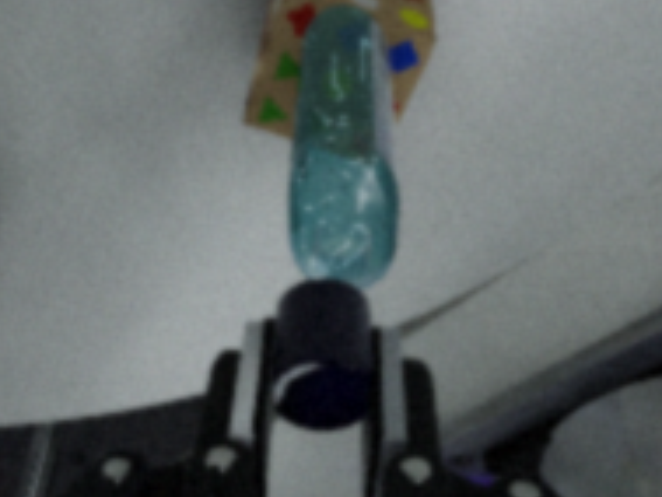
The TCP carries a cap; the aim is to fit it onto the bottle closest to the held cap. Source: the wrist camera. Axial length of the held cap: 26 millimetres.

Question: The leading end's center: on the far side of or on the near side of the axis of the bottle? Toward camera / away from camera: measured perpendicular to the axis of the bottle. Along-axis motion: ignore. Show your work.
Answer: Leading end at [323, 314], bottle at [341, 234]
Gap along the axis ≈ 39.3 mm
Pushed straight on, it lands at [325, 210]
Its miss has a component of 23.4 px to the near side
Scale that way ≈ 3.0 px/mm
Offset = 23.4 / 3.0 = 7.8 mm
So: Near side

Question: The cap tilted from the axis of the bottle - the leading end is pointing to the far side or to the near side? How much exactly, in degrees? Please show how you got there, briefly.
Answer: If it were straight, the cap would be seen about 44° from end-on
It's seen about 42° from end-on
Its back end leans 44 - 42 = 2° to the near side, so its leading end points to the far side
So: 2 degrees to the far side
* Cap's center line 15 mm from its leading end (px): [323, 360]
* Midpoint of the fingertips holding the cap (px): [324, 355]
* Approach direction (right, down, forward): [0.03, -0.75, 0.66]
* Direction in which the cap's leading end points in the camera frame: [0.01, -0.74, 0.68]
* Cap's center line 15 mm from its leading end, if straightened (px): [322, 361]
